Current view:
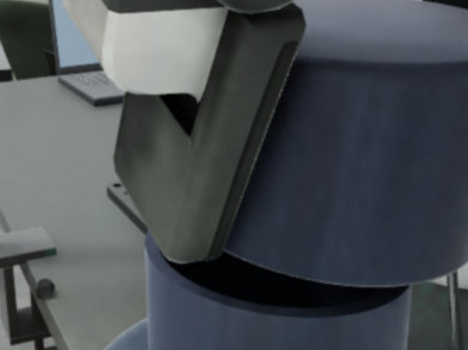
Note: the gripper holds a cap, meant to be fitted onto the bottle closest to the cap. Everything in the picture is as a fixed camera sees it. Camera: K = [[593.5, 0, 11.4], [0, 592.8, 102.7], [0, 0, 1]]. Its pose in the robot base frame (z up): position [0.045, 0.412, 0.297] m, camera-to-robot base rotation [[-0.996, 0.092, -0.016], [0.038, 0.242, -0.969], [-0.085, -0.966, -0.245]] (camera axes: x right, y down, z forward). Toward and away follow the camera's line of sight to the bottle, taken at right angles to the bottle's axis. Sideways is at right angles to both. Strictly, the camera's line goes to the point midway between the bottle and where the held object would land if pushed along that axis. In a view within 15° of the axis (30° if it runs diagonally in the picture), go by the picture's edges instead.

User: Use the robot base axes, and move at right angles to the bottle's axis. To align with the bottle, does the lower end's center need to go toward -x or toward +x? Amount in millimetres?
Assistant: +x, 6 mm

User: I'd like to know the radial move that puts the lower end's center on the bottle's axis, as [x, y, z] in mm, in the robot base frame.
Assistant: [6.4, 2.1, 0.0]

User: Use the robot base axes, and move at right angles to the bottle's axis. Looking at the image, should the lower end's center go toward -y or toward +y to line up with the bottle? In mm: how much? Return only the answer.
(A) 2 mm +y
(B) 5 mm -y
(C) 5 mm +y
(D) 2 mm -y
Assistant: A

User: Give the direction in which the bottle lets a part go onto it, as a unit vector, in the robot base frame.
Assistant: [0.00, 0.00, -1.00]

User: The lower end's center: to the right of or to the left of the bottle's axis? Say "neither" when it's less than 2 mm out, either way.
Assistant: right

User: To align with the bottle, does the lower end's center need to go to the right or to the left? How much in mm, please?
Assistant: left, 5 mm

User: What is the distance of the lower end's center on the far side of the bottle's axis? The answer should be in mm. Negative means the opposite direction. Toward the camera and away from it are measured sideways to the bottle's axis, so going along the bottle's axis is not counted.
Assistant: 5

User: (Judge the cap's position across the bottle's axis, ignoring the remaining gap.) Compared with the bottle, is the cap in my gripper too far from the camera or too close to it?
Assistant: It's too far from the camera.

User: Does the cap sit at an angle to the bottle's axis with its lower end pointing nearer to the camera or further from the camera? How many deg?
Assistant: further, 5 degrees

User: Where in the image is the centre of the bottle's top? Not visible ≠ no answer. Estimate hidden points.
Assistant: (268, 245)

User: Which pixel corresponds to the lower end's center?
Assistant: (304, 200)

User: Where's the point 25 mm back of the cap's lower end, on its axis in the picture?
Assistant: (331, 40)

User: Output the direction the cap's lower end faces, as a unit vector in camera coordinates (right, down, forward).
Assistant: [0.03, 0.93, 0.36]

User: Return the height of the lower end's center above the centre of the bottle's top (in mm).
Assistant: 6 mm

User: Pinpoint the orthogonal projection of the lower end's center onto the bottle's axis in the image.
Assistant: (269, 209)

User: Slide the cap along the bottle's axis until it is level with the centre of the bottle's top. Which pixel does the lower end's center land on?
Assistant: (303, 235)

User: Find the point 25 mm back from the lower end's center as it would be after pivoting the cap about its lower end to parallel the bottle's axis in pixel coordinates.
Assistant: (310, 37)
